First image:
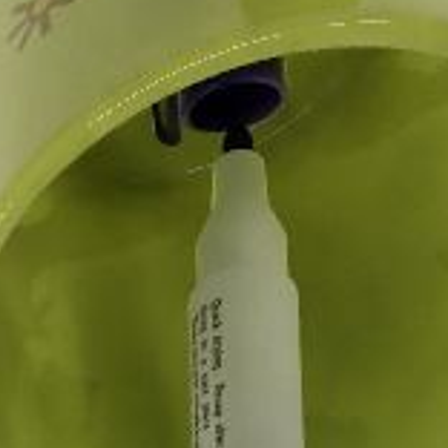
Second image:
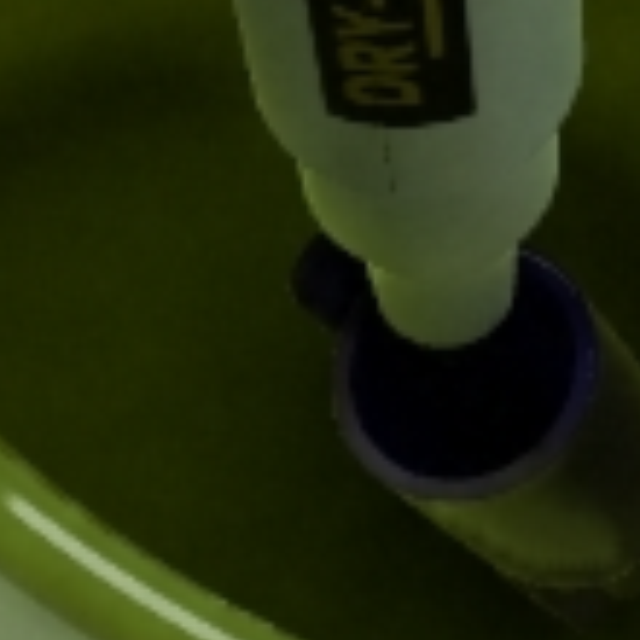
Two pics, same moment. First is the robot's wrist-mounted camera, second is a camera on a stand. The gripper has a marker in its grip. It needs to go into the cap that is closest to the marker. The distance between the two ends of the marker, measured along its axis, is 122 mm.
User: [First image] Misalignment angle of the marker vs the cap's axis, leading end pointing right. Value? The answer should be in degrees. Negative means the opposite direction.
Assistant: 4
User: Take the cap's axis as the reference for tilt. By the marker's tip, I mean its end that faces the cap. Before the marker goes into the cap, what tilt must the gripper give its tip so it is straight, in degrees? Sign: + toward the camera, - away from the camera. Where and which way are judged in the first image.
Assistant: +17°
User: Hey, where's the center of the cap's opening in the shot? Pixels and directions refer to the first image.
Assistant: (234, 107)
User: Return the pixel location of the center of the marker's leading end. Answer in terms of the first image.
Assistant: (237, 122)
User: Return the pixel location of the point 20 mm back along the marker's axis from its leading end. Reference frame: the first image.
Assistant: (241, 247)
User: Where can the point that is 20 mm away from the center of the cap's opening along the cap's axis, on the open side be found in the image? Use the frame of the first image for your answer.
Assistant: (251, 252)
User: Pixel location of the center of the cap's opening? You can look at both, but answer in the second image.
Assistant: (461, 365)
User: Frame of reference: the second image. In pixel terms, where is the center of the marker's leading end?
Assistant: (454, 354)
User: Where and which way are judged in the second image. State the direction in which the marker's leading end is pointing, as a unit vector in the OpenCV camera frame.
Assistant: [0.02, 0.46, 0.89]
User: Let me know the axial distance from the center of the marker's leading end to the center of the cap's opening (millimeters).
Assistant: 2
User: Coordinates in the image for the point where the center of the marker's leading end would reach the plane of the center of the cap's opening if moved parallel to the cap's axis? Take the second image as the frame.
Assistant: (465, 365)
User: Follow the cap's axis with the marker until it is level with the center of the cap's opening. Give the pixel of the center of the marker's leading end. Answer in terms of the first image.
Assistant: (235, 106)
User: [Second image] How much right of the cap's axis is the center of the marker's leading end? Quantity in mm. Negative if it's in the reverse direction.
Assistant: 0
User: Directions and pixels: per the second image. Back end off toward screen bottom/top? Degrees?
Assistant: Toward screen top, 10°
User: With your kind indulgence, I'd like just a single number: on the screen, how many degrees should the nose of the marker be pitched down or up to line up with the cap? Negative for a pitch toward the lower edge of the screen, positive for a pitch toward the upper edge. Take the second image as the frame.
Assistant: +10°
